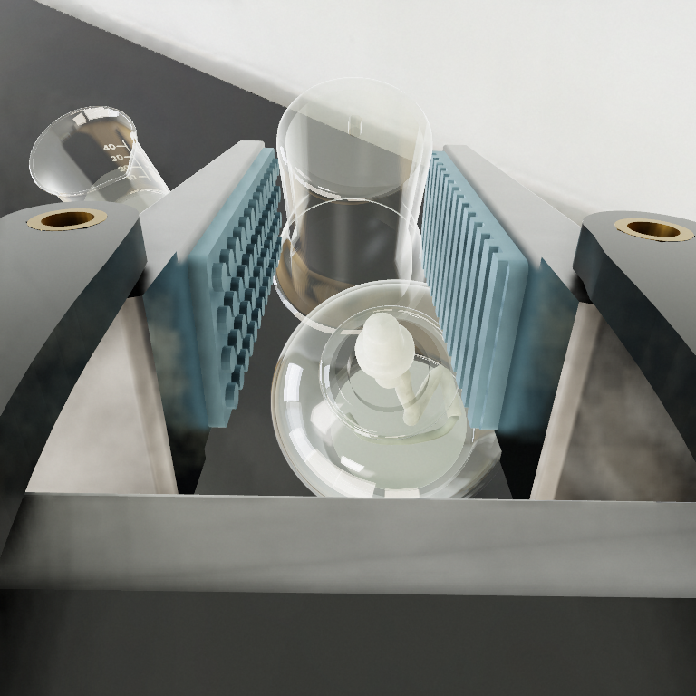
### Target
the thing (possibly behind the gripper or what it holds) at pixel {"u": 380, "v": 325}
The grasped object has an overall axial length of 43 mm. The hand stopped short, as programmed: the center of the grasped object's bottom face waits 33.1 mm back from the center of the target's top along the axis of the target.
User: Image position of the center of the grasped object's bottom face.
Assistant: (350, 265)
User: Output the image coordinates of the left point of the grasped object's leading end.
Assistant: (272, 276)
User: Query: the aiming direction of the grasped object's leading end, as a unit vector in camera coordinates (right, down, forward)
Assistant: [-0.01, 0.37, 0.93]
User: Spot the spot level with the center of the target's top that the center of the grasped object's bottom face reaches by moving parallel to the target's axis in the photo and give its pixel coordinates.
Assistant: (365, 326)
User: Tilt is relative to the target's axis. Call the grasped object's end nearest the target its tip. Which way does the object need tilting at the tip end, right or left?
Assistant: Right
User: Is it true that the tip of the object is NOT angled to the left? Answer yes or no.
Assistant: no
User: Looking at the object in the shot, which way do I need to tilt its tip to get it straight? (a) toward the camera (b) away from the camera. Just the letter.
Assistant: a
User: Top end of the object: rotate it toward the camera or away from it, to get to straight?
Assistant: Away
